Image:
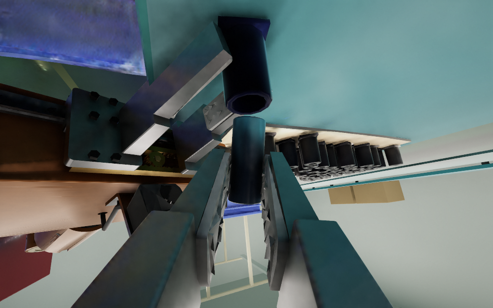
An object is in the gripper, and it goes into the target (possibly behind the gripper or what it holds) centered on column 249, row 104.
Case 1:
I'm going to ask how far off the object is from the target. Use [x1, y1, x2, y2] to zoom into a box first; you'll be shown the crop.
[130, 60, 320, 250]
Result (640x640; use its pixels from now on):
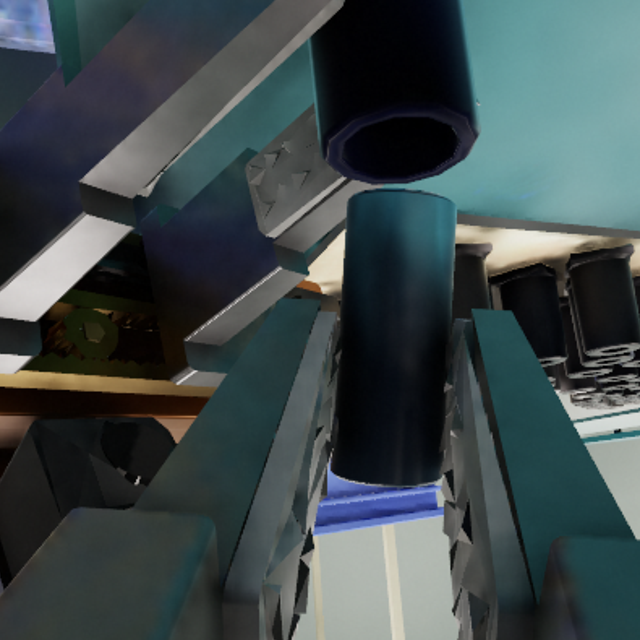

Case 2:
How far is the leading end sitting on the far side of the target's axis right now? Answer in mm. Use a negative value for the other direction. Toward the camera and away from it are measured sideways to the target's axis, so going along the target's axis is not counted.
-1

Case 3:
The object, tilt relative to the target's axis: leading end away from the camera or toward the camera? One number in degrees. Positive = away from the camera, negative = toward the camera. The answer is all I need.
-10

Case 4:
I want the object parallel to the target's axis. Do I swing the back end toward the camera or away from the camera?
toward

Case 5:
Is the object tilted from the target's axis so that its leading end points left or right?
right

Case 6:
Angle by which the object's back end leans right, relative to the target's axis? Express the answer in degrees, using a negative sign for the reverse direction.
-10
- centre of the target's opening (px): (400, 150)
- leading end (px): (402, 201)

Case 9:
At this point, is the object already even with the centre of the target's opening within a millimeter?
no
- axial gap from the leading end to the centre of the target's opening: 7 mm
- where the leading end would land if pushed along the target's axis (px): (396, 146)
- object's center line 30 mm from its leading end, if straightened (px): (432, 470)
